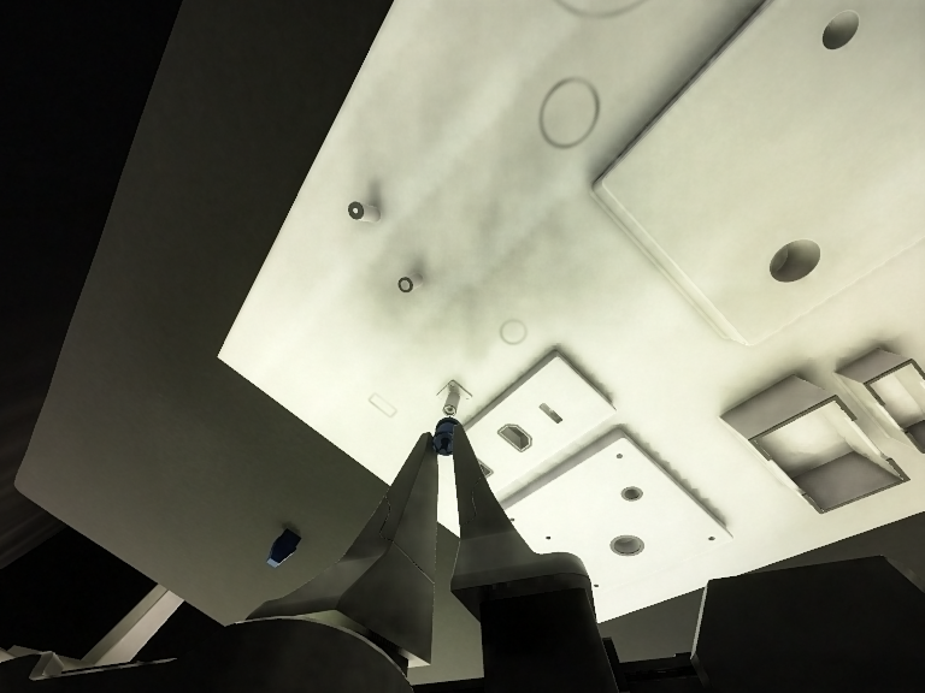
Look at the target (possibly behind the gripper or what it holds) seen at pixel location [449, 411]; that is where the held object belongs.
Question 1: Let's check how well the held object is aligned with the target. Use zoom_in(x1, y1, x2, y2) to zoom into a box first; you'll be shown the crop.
zoom_in(400, 380, 530, 510)
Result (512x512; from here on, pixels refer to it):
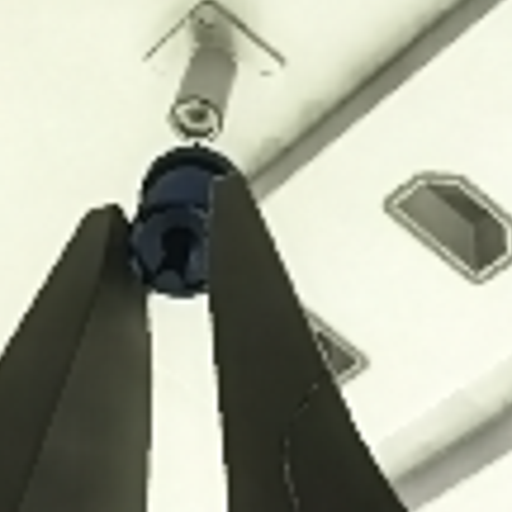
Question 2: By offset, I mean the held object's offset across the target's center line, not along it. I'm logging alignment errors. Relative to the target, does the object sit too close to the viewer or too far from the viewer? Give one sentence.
It sits too close to the viewer.
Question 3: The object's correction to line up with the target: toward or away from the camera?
Away
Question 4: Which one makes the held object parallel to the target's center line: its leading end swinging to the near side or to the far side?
near side
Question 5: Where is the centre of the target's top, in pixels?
(195, 122)
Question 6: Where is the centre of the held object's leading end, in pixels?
(194, 193)
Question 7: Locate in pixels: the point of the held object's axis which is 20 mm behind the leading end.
(171, 274)
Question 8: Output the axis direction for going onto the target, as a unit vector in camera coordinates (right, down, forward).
[0.15, -0.36, 0.92]
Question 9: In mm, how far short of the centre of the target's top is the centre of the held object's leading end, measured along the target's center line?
17.1 mm
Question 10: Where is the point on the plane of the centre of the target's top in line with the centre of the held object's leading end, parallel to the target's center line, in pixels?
(216, 119)
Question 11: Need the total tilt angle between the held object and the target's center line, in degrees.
12°
